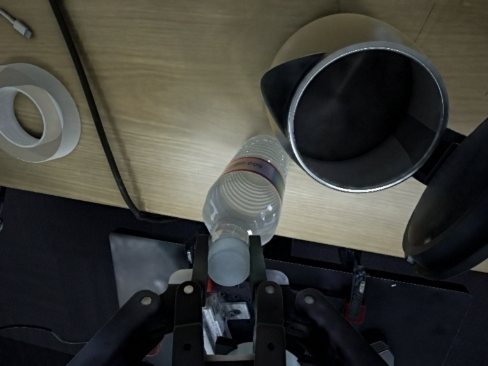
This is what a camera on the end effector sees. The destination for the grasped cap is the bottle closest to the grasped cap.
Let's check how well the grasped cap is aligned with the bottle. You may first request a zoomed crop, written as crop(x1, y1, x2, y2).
crop(170, 220, 270, 320)
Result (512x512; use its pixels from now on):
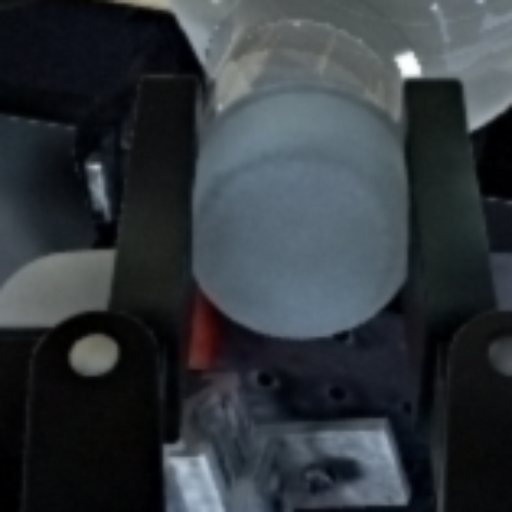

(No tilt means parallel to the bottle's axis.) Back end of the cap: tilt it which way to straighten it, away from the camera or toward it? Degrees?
Away from the camera, 13°

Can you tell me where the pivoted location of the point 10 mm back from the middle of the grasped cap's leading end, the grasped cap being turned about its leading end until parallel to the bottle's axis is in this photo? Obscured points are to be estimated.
[281, 242]

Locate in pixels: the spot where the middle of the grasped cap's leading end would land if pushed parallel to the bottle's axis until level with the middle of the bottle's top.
[321, 139]

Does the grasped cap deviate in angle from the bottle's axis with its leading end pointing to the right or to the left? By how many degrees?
Left, 10°

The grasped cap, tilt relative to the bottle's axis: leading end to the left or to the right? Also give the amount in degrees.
Left, 10°

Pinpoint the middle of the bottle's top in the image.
[293, 134]

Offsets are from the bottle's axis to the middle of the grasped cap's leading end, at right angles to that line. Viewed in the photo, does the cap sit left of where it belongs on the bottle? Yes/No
No

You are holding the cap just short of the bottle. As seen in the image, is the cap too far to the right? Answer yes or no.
Yes

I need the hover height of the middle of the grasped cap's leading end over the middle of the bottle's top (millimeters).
10.3 mm

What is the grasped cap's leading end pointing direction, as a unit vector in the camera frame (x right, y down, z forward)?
[-0.05, -0.24, 0.97]

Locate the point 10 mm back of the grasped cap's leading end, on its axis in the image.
[302, 231]

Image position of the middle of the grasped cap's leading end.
[301, 189]

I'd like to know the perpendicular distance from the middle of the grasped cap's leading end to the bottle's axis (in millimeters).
3.6 mm
